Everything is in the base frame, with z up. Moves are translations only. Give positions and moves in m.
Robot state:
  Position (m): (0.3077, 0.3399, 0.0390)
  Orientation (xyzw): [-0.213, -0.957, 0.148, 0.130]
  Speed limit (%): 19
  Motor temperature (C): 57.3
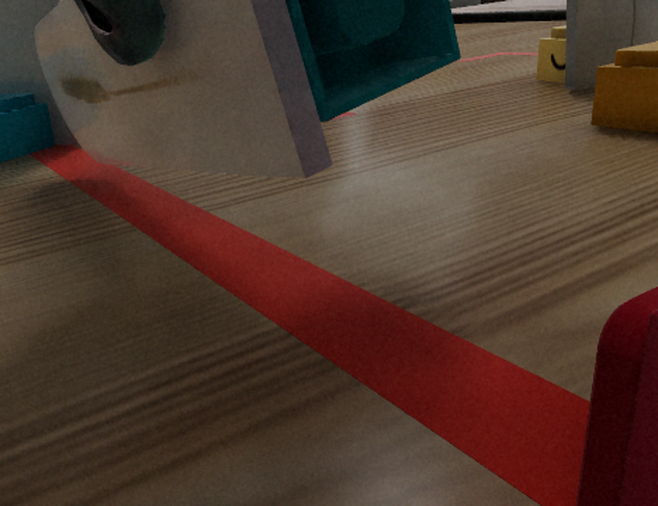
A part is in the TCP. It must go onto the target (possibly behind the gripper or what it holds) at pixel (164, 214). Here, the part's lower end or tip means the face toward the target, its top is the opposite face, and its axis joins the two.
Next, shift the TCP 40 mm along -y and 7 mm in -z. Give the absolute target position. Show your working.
Now at (0.3077, 0.3399, 0.0390)
Move by (0.0000, -0.0400, -0.0070)
x: 0.3077 + 0.0000 = 0.3077
y: 0.3399 - 0.0400 = 0.2999
z: 0.0390 - 0.0070 = 0.0320
So: (0.3077, 0.2999, 0.0320)

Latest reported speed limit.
19%
